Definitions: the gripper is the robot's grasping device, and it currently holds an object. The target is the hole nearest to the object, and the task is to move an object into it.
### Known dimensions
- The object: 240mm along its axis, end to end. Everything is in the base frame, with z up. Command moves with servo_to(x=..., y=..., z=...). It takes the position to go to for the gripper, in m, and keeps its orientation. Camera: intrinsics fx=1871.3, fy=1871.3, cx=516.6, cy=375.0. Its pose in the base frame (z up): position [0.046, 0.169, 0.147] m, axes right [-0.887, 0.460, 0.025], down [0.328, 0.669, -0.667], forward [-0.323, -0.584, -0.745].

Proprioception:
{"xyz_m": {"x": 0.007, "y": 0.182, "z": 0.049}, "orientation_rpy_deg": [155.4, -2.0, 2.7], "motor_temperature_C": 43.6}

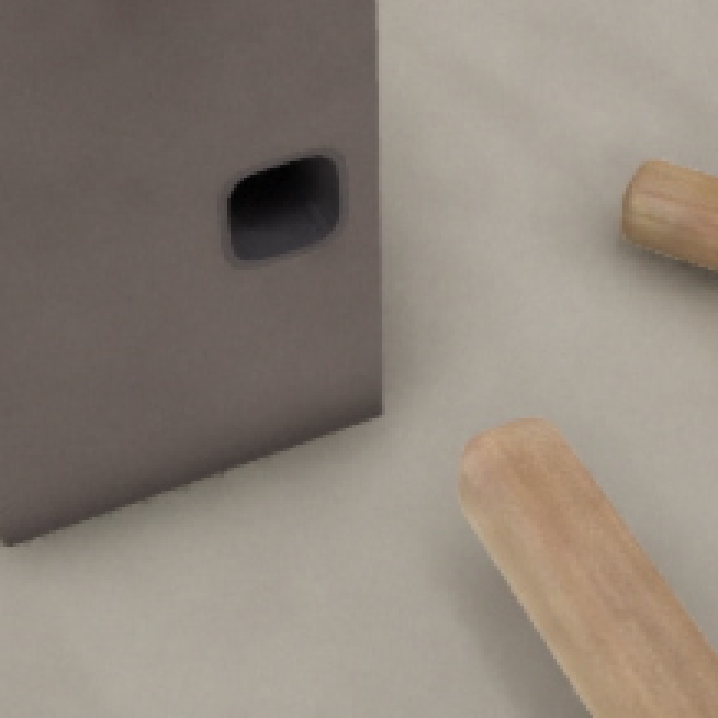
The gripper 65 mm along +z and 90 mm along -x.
servo_to(x=-0.083, y=0.182, z=0.114)
